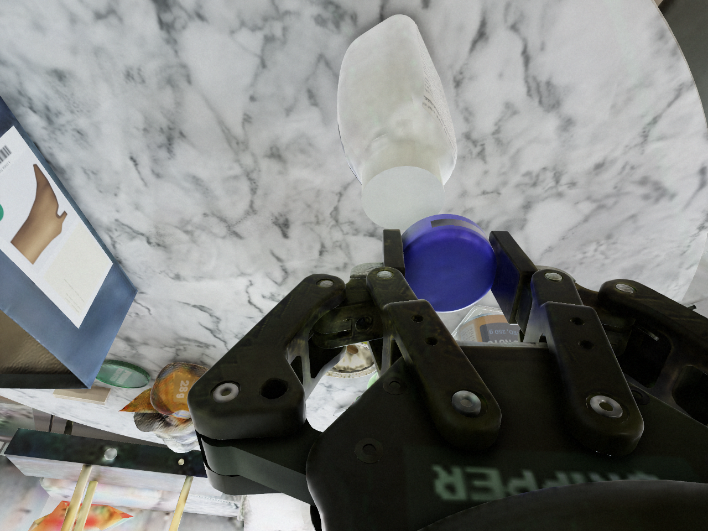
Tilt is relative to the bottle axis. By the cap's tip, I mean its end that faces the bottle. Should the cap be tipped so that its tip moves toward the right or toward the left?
Its tip should move toward the right.
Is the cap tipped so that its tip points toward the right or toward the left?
Its tip points toward the left.
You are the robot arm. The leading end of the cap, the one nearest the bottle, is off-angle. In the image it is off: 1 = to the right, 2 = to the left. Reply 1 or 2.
2
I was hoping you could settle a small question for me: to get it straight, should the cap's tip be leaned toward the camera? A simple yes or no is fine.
Yes
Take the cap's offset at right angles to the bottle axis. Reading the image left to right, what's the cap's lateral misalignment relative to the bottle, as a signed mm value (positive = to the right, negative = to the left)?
+13.3 mm
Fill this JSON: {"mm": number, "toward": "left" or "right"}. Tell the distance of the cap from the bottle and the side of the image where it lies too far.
{"mm": 13.3, "toward": "right"}
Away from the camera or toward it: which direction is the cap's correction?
Toward the camera.
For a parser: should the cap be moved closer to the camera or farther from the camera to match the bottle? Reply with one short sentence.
It should be moved closer to the camera.
